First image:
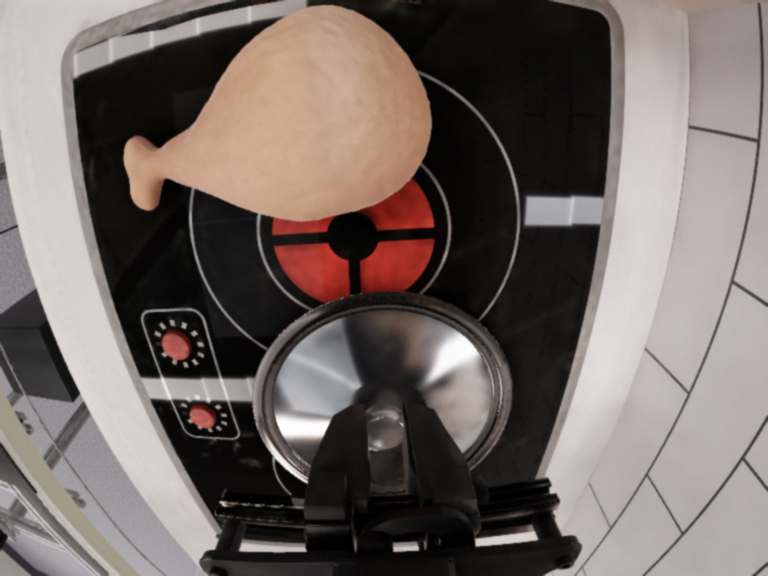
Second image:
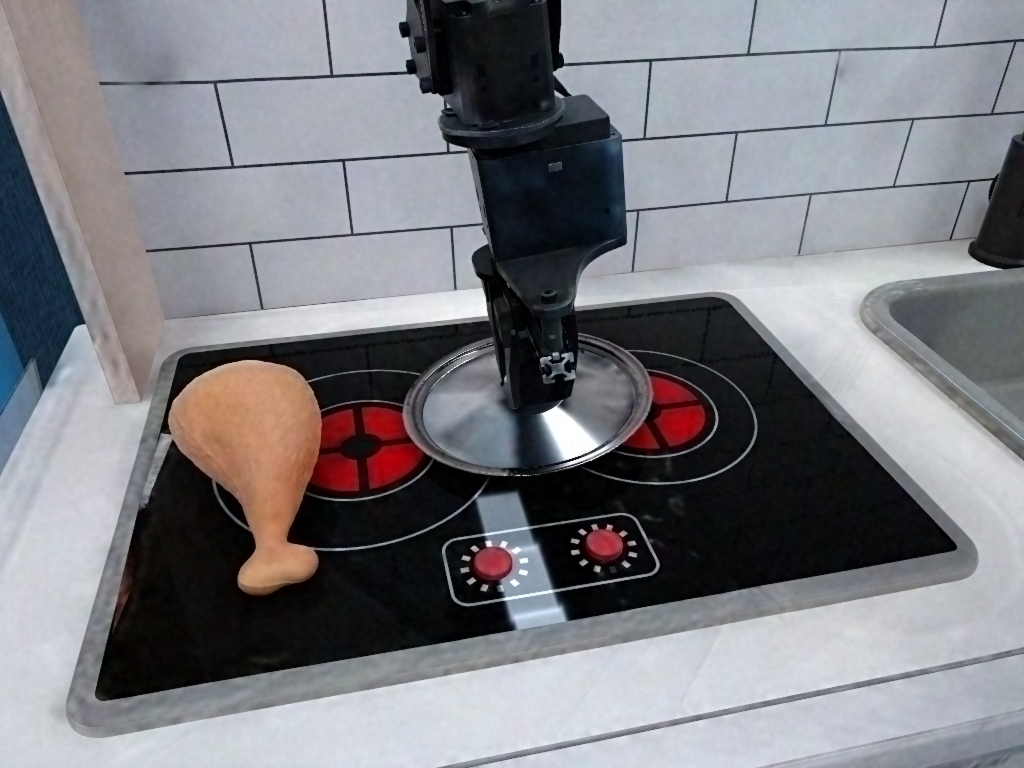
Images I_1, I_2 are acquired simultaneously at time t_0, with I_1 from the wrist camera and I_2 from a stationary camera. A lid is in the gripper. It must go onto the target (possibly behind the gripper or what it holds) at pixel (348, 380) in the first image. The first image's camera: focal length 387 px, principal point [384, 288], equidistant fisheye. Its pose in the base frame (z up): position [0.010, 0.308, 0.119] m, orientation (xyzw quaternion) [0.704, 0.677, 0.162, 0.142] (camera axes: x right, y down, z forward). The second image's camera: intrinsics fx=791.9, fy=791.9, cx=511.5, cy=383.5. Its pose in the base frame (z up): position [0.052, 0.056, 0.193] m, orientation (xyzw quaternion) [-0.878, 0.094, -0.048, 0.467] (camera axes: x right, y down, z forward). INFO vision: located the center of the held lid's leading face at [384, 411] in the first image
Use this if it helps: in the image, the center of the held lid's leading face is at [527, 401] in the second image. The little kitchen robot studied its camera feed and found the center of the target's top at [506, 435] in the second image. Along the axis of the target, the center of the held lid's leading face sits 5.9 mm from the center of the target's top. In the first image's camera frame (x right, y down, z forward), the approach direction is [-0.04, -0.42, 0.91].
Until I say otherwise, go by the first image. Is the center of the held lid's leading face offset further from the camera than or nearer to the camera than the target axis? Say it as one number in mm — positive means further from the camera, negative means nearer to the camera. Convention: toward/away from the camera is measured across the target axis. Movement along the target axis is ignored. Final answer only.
10.6
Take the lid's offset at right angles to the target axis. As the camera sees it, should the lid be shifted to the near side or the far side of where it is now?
the near side
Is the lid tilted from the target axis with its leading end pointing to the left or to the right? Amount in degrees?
Left, 1°
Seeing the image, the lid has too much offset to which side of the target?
The right
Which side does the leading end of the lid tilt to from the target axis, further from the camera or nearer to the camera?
Further
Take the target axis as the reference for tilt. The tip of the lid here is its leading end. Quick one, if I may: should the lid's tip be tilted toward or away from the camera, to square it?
Toward
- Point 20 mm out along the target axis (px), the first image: [346, 416]
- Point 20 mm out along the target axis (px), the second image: [505, 393]
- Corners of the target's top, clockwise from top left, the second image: [178, 353], [723, 294], [963, 551], [88, 707]
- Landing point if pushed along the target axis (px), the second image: [527, 412]
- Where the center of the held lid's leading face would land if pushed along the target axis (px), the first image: [383, 401]
